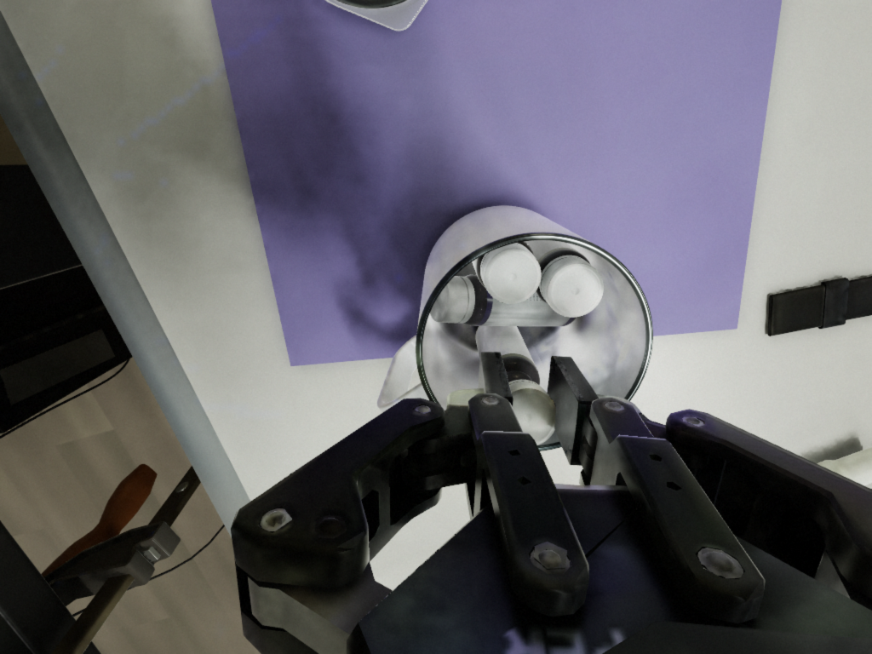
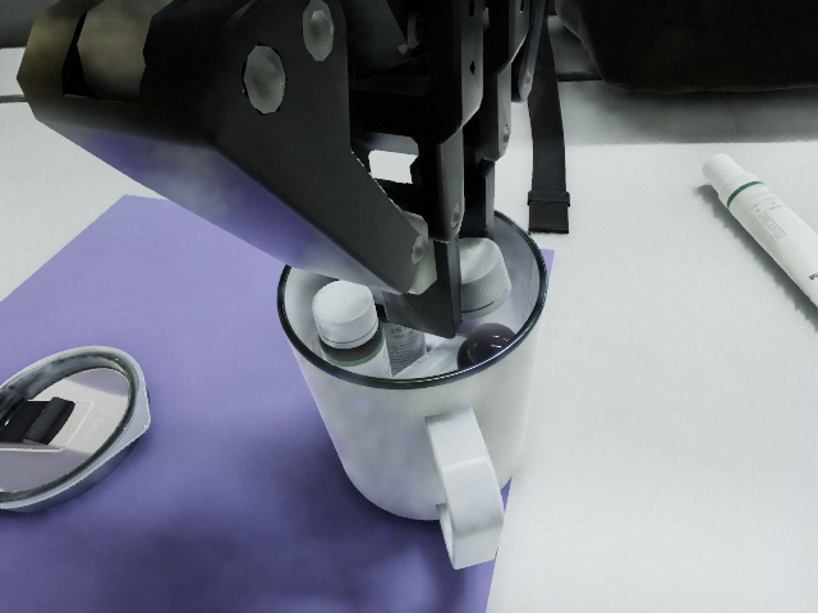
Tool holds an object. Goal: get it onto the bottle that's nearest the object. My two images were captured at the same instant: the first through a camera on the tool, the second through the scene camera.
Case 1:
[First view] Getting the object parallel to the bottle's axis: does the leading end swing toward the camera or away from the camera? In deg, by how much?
toward, 14°
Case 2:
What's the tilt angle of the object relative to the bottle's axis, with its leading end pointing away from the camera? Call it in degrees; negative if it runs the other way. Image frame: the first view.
14
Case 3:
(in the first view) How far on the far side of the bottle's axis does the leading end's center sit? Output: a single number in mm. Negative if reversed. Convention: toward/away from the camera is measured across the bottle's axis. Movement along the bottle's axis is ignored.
-6
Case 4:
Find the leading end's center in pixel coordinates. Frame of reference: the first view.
(521, 407)
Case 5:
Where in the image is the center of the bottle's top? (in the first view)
(516, 392)
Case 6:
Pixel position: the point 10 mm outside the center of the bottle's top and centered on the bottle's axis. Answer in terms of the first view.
(520, 404)
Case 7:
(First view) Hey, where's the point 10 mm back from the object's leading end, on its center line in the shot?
(525, 415)
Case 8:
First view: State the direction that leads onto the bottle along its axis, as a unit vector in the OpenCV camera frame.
[0.01, -0.34, 0.94]
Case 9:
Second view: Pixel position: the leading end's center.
(474, 294)
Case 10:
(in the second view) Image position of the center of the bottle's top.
(492, 341)
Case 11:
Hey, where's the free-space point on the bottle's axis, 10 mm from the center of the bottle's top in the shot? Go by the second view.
(493, 321)
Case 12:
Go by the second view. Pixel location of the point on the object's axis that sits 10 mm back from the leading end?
(465, 268)
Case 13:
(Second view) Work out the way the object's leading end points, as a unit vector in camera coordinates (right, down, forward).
[0.33, 0.70, 0.63]
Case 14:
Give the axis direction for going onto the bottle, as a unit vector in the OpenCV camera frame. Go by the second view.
[0.10, 0.68, 0.73]
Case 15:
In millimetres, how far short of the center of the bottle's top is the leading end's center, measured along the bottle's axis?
22 mm
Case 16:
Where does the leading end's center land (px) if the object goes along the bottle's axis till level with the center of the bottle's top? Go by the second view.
(474, 341)
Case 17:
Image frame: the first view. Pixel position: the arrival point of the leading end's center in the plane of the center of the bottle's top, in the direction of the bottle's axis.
(512, 381)
